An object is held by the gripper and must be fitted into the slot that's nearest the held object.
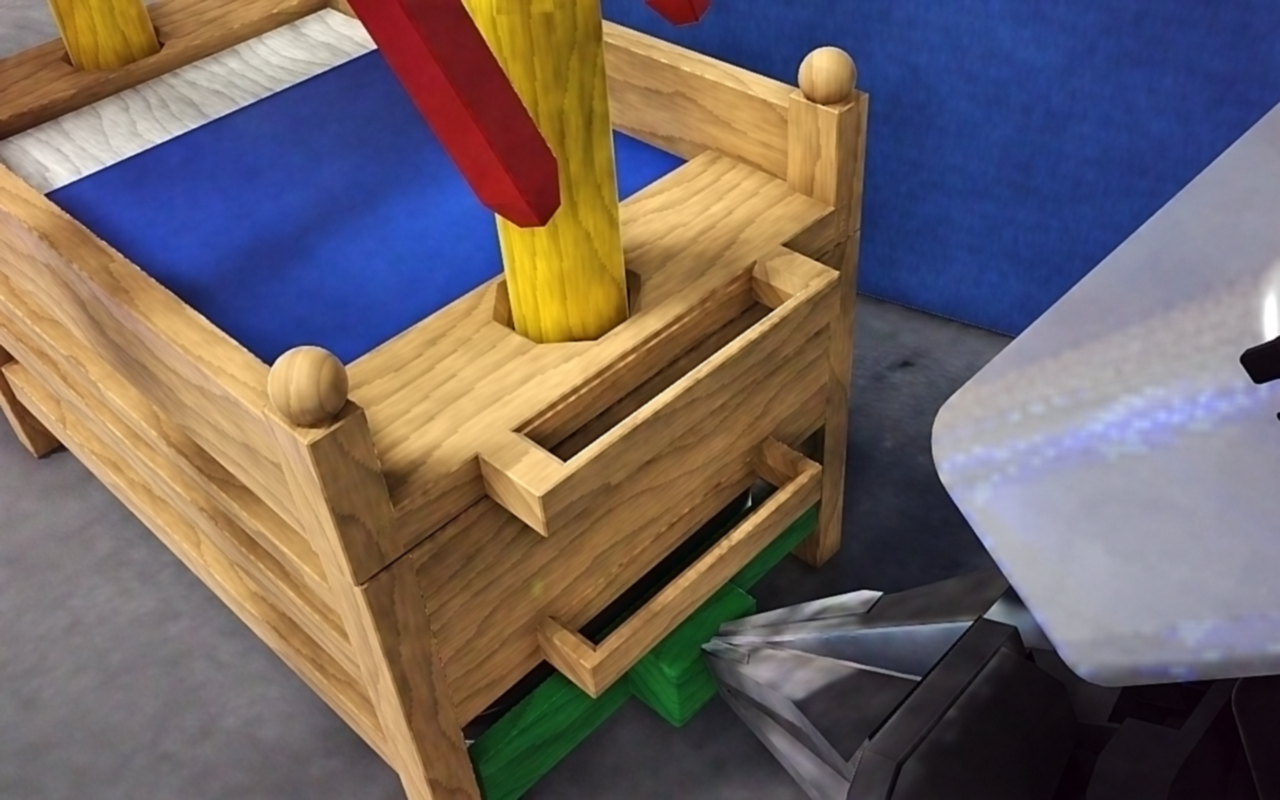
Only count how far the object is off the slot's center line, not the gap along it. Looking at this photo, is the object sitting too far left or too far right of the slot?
It's sitting too far left.
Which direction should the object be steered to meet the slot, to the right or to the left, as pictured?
It should be steered to the right.
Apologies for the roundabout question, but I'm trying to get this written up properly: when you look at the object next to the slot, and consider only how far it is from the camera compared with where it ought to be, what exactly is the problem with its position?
It's too close to the camera
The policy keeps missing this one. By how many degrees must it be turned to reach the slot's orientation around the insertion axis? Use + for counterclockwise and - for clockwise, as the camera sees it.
-14°
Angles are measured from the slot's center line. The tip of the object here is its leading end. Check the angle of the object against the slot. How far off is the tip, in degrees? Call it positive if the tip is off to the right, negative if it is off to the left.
+22°
